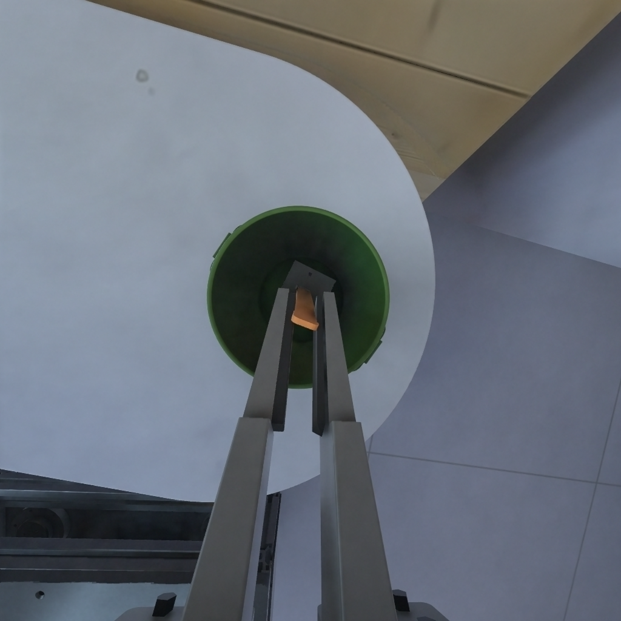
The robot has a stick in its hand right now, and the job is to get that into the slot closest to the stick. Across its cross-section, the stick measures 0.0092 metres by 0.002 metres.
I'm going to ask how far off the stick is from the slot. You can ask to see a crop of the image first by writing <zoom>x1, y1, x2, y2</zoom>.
<zoom>260, 240, 360, 340</zoom>
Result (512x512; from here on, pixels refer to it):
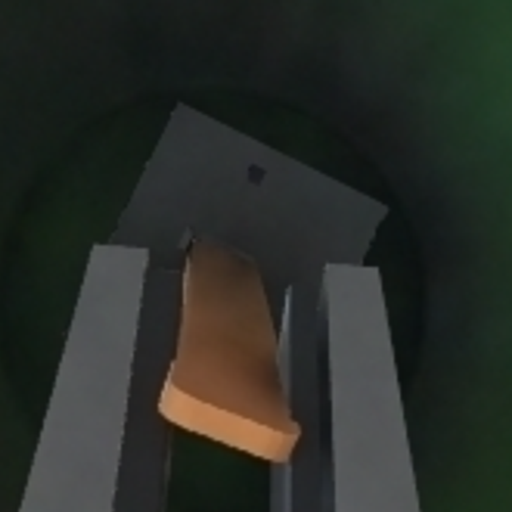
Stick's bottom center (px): [223, 257]
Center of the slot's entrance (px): [216, 252]
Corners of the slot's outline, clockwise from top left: [187, 224], [256, 258], [245, 280], [177, 246]
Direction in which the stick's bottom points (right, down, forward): [-0.04, -0.25, 0.97]
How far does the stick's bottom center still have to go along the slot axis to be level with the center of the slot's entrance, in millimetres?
Hard to tell from nearly end-on: probably 0 to 11 mm. A side view would settle it.
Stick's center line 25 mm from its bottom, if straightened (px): [224, 245]
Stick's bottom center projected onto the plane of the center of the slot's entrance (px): [222, 258]
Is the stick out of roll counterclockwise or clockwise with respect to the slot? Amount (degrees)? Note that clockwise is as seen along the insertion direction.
Counterclockwise, 4°
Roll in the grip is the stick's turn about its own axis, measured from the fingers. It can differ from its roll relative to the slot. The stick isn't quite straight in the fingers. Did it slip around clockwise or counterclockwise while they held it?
It slipped around clockwise, 18 degrees.
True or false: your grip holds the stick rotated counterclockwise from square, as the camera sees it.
False
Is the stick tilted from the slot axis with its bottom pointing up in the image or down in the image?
Up
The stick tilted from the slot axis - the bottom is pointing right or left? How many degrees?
0°
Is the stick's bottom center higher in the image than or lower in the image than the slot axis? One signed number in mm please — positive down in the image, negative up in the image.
0.8
